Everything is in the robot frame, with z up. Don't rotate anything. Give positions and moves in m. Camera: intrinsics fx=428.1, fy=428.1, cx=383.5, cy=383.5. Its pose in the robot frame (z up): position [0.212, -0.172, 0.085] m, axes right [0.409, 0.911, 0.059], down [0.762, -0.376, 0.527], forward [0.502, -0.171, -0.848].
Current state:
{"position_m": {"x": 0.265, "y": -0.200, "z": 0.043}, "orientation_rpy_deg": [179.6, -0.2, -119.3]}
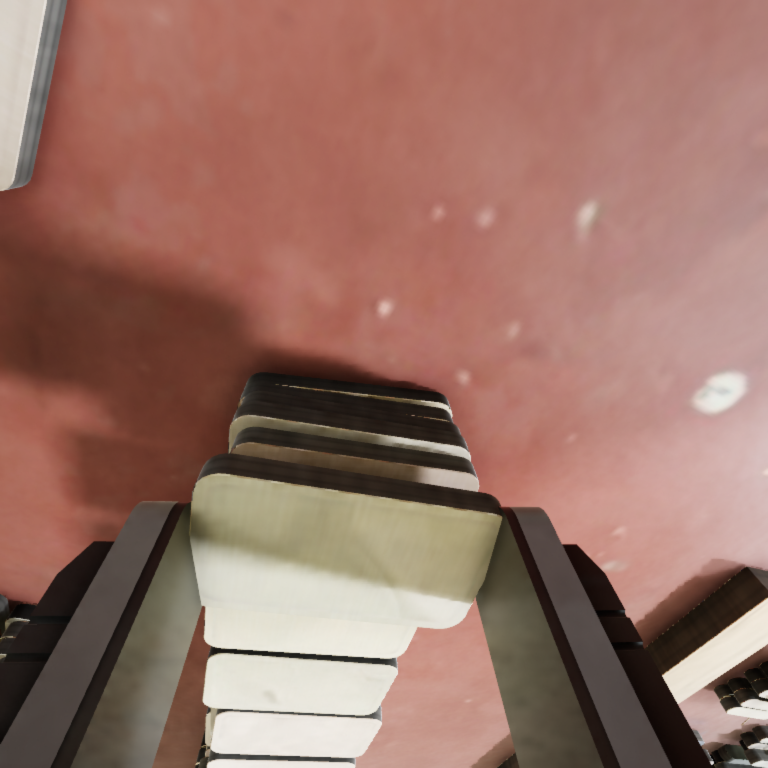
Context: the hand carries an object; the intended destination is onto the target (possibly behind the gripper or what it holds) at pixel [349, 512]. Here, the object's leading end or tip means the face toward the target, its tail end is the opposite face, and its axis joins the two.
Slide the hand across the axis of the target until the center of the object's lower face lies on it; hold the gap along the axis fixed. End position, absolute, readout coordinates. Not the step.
{"x": 0.271, "y": -0.203, "z": 0.043}
